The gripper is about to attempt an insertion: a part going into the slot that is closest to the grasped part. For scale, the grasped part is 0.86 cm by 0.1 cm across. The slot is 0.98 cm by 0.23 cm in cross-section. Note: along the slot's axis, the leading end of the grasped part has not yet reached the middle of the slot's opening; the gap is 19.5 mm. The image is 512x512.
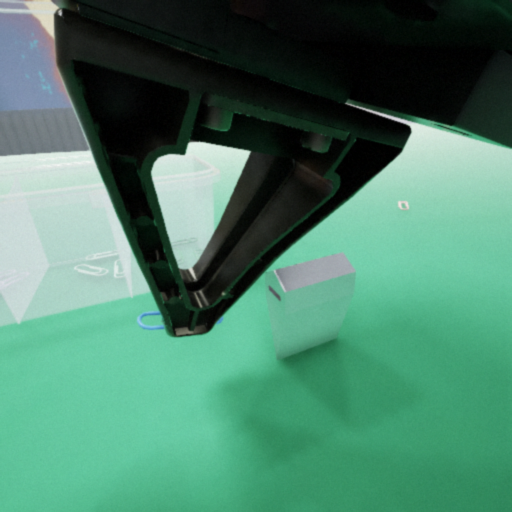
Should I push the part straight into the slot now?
Not yet. Swing the part's tail end 12.0 deg down in the image and 14.3 deg away from the camera, pivoting on its leading end. Turn it 12.4 deg counterclockwise, as seen from its tail end. Shift the part 2.3 mm up in the image and 3.4 mm towards the camera. Then push it straight in.

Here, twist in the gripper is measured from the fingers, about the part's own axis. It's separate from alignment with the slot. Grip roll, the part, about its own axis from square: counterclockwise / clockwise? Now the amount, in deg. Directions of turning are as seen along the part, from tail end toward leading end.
0.6 deg clockwise

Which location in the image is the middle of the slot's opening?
(274, 292)

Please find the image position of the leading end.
(222, 314)

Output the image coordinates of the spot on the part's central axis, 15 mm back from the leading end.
(180, 317)

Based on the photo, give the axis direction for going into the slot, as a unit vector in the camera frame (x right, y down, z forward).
[0.91, -0.22, 0.34]

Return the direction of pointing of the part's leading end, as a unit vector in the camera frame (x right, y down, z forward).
[0.85, 0.05, 0.52]

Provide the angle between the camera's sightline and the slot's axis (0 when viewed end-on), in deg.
68.4

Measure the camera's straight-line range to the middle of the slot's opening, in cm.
11.0 cm

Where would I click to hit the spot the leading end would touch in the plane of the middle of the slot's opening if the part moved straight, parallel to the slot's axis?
(272, 299)

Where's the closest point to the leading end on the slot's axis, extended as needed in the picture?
(223, 307)
